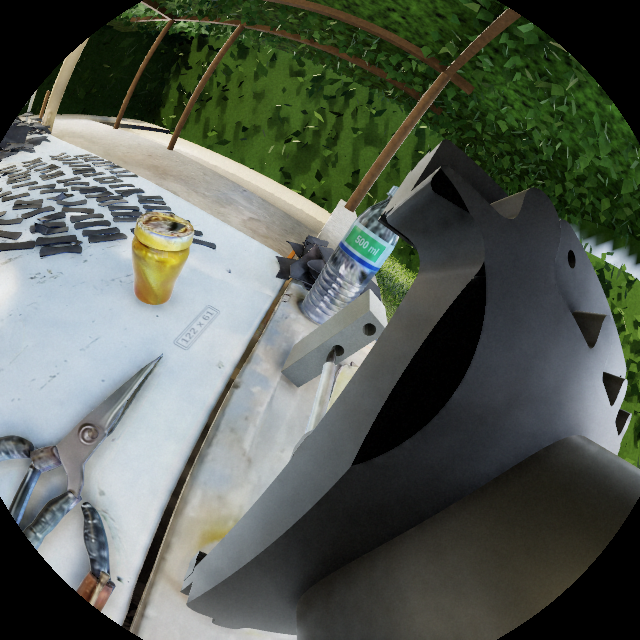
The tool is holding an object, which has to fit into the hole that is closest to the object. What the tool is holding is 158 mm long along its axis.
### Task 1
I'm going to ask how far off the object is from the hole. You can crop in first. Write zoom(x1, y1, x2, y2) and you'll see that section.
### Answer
zoom(270, 330, 370, 430)
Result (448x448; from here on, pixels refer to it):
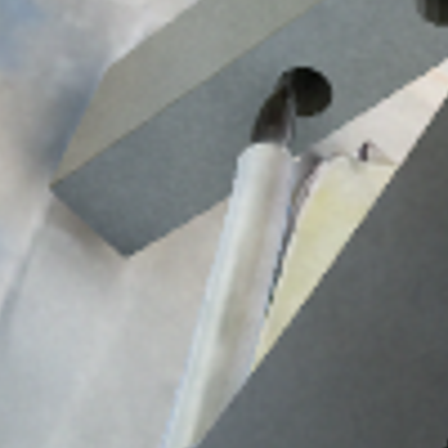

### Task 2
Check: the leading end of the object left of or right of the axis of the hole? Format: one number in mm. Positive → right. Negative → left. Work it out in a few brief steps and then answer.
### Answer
Leading end at (285, 93), hole at (303, 92)
Gap along the axis ≈ 1.7 mm
Pushed straight in, it lands at (286, 88)
Its miss has a component of 17.1 px left
Scale that way ≈ 5.37 px/mm
Offset = 17.1 / 5.37 = 3.2 mm
Answer: -3.2

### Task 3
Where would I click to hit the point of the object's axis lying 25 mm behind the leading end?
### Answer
(264, 174)

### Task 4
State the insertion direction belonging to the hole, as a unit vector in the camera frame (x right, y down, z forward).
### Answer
[0.18, -0.45, 0.88]

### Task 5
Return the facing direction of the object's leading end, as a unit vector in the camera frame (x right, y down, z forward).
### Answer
[0.18, -0.44, 0.88]

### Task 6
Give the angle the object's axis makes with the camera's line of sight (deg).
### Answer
34

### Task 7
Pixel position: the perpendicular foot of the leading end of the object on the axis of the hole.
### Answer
(301, 97)

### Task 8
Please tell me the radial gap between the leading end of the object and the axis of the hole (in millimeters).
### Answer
3.2
